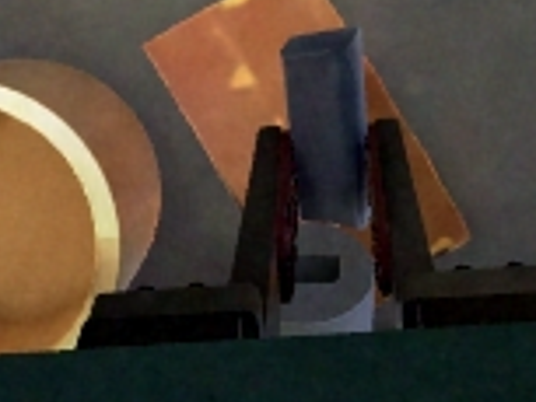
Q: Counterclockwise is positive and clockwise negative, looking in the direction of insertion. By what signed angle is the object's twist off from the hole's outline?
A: -19.0°
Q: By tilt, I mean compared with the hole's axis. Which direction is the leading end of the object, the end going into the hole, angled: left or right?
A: right
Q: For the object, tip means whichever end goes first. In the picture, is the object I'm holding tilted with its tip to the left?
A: No
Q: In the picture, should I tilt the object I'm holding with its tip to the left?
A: Yes
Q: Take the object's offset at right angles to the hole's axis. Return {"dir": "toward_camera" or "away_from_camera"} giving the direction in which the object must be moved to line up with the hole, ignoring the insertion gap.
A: {"dir": "away_from_camera"}
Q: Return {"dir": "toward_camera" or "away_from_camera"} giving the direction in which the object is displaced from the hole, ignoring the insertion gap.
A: {"dir": "toward_camera"}
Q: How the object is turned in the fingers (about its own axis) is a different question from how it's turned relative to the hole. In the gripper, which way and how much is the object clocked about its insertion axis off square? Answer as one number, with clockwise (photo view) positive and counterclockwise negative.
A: 19.3°
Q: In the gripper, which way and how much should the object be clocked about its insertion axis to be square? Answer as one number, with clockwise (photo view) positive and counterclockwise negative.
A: -19.3°
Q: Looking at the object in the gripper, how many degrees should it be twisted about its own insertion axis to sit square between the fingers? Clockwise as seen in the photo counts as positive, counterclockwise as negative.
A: -19.3°
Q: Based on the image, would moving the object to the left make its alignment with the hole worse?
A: No
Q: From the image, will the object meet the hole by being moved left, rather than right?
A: Yes
